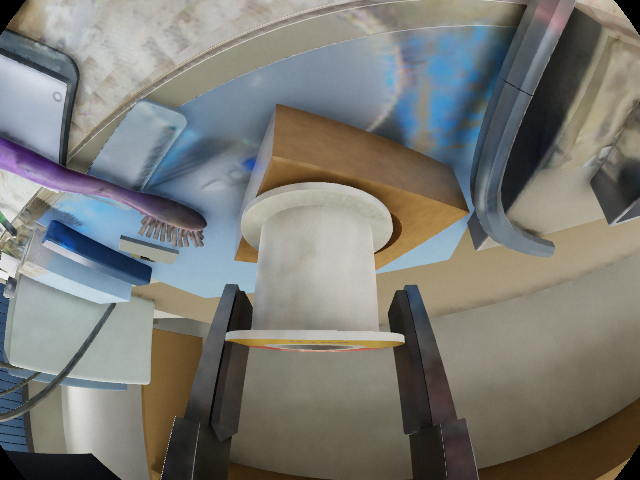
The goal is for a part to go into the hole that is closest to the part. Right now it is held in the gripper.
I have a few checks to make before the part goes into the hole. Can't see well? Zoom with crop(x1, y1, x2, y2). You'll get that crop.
crop(110, 90, 450, 430)
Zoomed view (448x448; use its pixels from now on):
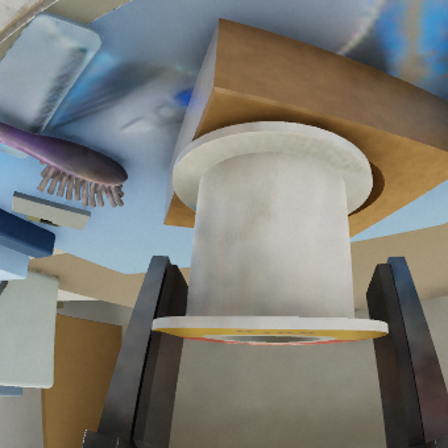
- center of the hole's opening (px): (300, 197)
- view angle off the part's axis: 61°
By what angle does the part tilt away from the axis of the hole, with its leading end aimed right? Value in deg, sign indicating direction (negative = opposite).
4
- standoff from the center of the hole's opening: 3.3 mm
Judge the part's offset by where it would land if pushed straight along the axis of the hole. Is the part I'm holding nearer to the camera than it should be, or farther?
It's nearer than it should be.
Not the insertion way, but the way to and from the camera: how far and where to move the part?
15.4 mm farther from the camera
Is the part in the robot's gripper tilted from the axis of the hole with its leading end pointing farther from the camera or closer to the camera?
farther
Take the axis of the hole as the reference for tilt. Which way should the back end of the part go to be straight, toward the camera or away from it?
Away from the camera, by 2°.
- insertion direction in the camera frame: [-0.06, -0.90, 0.43]
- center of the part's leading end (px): (272, 184)
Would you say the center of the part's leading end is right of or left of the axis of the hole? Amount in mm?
7.4 mm left
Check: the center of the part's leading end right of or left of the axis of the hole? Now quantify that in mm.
7.4 mm left
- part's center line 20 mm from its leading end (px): (271, 261)
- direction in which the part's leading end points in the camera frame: [0.01, -0.89, 0.46]
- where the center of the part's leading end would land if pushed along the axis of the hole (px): (271, 173)
